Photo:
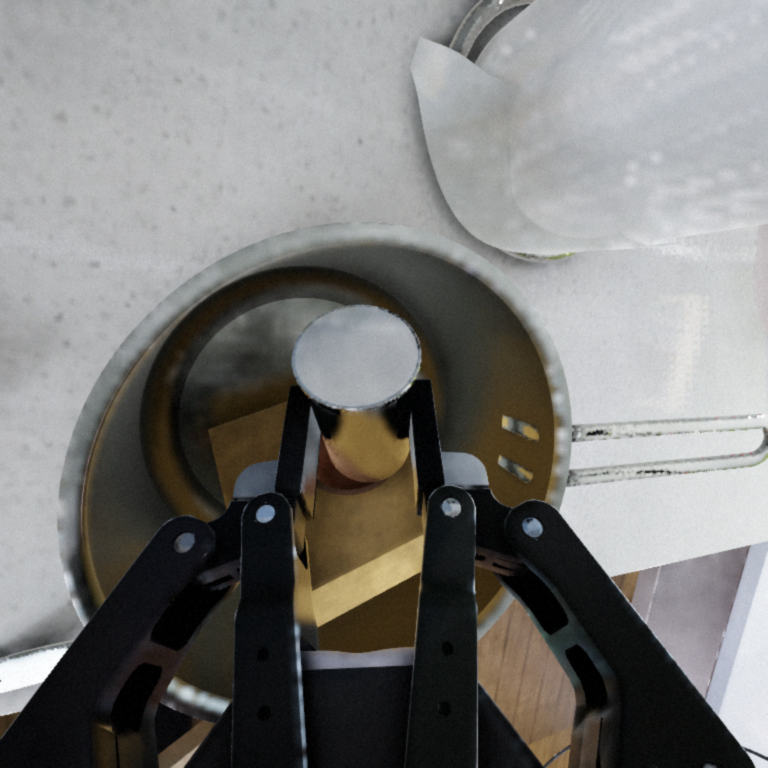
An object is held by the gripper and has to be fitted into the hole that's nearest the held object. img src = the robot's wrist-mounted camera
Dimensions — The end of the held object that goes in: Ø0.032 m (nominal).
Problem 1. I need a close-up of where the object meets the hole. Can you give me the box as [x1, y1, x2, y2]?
[190, 250, 470, 530]
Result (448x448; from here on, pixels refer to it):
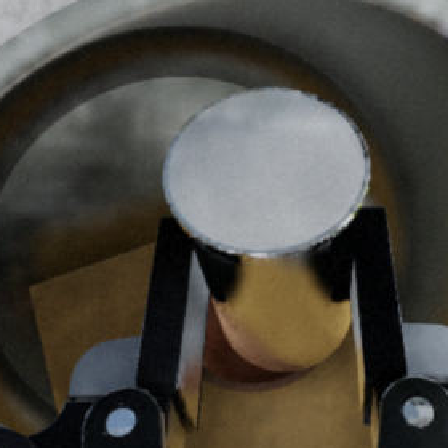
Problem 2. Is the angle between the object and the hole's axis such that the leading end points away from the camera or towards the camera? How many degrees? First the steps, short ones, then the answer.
Leading end at (286, 309)
50 mm back along its center line: (270, 197)
If it were straight, that would be at (266, 140)
The difference has a component of 47.1 px towards the camera
At about 3.14 px/mm, that's 47.1 / 3.14 = 15.0 mm
Its back end leans asin(15.0 / 50) = 17° that way, so its leading end points away from the camera
So: away, 17 degrees
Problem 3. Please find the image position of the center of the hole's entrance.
(258, 327)
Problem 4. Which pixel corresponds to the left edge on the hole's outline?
(192, 337)
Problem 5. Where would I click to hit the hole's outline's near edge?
(265, 382)
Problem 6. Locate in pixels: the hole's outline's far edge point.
(253, 280)
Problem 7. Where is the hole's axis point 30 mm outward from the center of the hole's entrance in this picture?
(244, 239)
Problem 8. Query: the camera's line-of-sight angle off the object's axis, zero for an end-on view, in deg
24 degrees
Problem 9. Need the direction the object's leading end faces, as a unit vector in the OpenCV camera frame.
[0.03, 0.53, 0.85]
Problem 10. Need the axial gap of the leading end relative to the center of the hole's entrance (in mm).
5.0 mm
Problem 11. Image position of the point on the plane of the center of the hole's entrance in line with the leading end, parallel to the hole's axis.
(288, 323)
